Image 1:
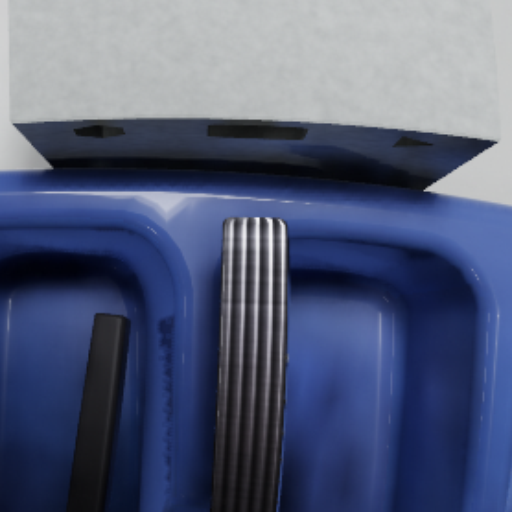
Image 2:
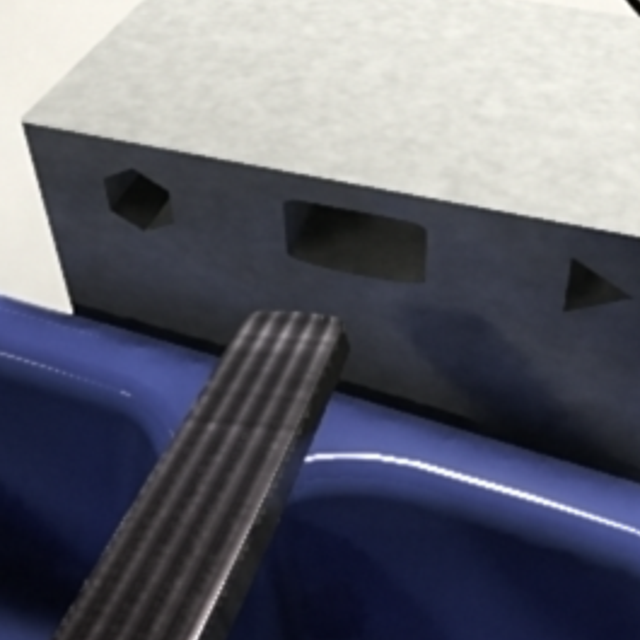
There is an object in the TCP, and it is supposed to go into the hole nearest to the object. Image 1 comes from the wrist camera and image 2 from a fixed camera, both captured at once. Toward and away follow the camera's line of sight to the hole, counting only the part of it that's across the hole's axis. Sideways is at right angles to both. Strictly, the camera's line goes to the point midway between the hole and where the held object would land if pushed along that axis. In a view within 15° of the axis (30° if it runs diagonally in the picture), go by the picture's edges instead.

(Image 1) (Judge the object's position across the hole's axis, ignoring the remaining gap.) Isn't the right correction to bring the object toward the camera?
No
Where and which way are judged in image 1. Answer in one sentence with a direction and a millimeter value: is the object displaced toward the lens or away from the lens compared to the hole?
It is displaced 2.0 mm toward the lens.
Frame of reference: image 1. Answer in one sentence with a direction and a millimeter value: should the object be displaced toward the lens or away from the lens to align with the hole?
It should be displaced 2.0 mm away from the lens.
